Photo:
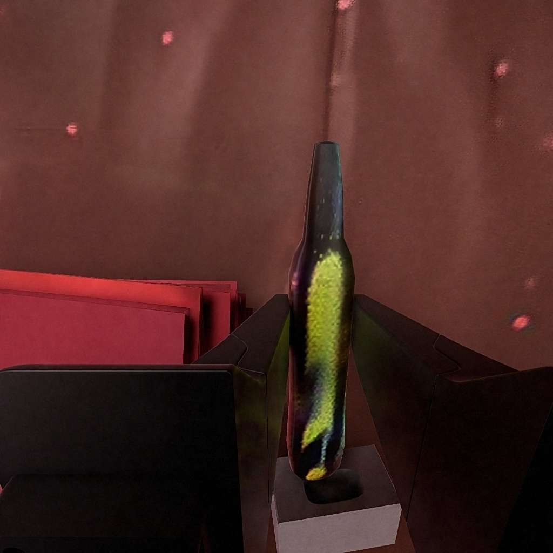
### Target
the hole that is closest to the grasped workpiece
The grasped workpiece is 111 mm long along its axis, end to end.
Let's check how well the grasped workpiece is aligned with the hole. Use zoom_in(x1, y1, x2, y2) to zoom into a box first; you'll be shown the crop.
zoom_in(180, 263, 470, 553)
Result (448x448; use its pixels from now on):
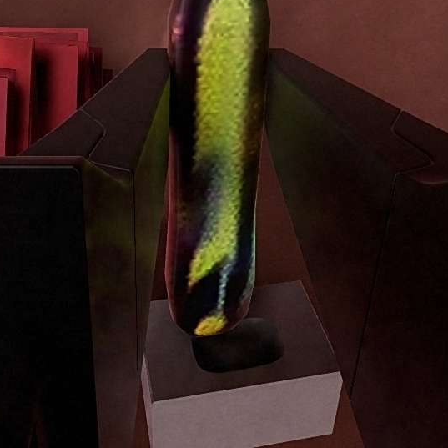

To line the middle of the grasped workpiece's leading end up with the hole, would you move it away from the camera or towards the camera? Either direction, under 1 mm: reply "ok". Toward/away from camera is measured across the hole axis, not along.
ok

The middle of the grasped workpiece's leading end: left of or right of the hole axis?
left

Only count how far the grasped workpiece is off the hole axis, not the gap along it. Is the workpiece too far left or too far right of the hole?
left

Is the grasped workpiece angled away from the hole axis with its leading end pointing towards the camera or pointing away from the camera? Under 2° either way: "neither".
towards

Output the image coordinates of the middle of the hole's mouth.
(237, 343)

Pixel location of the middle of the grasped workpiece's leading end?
(207, 327)

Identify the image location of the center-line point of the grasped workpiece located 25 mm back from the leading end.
(211, 241)

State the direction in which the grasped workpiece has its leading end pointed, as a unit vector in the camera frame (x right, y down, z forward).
[0.01, 0.93, 0.36]

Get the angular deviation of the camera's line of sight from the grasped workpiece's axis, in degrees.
41

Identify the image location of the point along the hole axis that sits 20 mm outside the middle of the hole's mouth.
(242, 281)

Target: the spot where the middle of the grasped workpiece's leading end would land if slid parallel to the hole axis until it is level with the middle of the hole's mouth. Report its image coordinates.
(206, 338)

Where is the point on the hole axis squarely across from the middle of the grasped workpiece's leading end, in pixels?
(238, 333)

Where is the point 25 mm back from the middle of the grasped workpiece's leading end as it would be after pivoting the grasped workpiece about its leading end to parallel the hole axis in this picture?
(210, 247)
